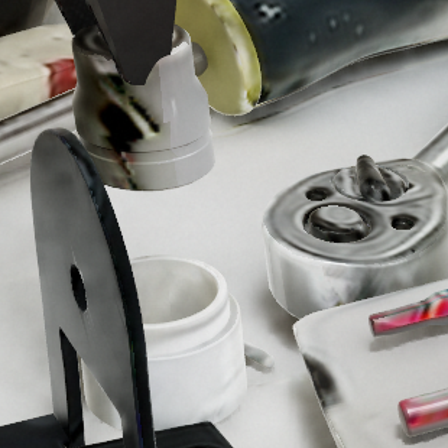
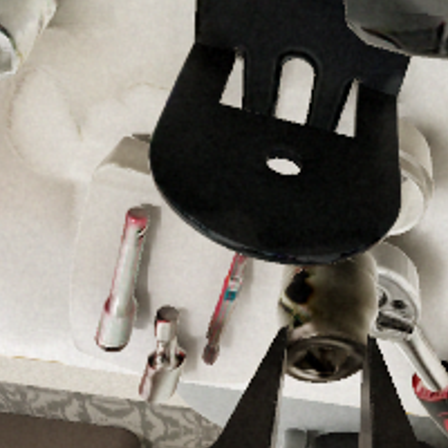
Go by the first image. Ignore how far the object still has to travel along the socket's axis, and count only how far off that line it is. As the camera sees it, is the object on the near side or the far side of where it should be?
the near side

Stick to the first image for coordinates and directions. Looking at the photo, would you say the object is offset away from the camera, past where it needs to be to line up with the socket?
No

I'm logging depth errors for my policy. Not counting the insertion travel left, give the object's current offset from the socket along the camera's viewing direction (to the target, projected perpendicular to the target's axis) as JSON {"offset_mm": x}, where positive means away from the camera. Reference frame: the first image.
{"offset_mm": -12.1}
